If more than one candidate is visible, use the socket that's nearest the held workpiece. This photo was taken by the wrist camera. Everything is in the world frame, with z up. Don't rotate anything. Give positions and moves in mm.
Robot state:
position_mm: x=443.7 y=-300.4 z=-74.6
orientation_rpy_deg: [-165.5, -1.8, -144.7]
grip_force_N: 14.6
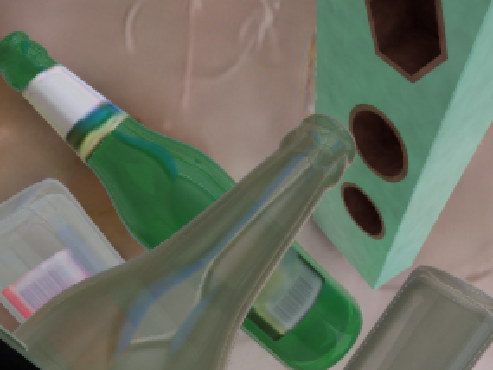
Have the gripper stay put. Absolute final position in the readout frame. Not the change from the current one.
x=443.7 y=-300.4 z=-74.6
